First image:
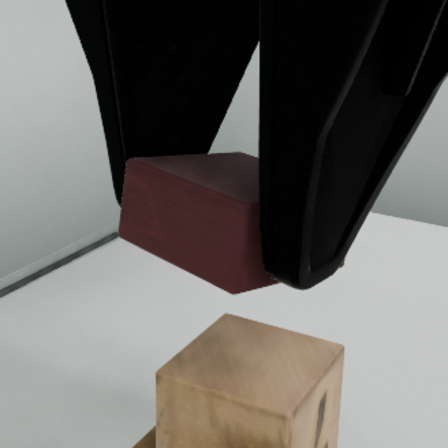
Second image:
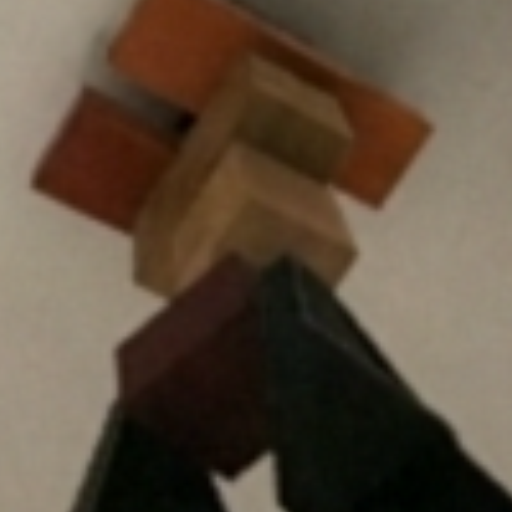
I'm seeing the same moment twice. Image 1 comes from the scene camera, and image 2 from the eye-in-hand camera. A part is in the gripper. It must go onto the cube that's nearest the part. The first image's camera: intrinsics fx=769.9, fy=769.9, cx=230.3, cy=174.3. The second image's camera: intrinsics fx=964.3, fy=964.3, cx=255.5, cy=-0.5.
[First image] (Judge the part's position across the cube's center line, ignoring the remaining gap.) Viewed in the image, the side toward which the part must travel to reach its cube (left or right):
Right

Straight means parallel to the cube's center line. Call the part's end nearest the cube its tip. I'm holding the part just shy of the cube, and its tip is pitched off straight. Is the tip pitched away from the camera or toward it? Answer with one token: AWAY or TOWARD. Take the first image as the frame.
TOWARD

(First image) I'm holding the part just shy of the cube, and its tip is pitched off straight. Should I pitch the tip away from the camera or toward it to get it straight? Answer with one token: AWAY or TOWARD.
AWAY

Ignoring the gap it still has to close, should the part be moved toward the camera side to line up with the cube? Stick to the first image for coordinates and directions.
No

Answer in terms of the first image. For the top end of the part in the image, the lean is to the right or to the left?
right

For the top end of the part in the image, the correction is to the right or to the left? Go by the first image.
left

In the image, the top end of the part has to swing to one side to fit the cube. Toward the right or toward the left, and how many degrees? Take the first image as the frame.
Toward the left, 7°

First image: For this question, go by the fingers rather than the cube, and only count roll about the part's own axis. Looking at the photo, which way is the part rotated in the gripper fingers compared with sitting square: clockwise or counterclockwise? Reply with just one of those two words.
clockwise

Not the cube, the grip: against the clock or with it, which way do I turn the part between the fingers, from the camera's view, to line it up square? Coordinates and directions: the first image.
against

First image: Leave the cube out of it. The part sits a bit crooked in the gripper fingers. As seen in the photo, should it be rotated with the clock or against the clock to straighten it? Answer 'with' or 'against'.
against

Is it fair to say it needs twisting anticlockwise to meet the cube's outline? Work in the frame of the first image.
Yes

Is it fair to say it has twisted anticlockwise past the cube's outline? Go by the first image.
No

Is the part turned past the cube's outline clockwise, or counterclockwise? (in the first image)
clockwise
